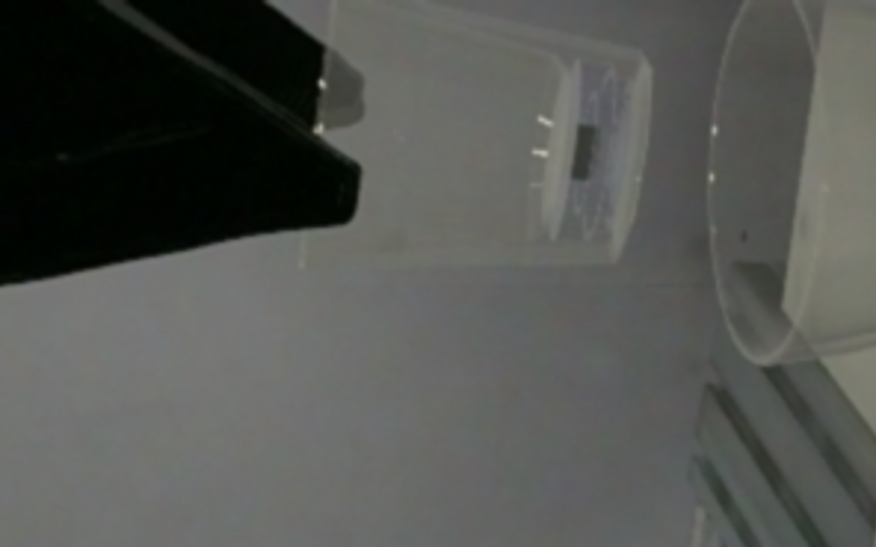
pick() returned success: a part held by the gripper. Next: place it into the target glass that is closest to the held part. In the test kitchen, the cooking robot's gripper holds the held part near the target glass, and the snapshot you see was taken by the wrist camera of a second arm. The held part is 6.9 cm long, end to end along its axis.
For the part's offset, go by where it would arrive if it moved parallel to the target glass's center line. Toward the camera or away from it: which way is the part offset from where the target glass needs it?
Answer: Away
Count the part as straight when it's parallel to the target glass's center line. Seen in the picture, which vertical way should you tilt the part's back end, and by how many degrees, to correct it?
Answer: Down, 7°
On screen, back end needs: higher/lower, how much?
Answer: Lower, 7°
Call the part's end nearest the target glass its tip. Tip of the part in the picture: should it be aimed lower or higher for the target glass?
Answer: higher
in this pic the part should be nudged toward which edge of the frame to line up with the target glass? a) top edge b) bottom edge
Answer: b
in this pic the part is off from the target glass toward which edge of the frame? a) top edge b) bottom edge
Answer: a
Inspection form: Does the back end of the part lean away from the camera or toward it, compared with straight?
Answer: The back end leans 7° away from the camera.
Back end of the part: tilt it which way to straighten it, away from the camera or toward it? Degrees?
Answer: Toward the camera, 7°
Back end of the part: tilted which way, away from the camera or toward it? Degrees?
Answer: Away from the camera, 7°
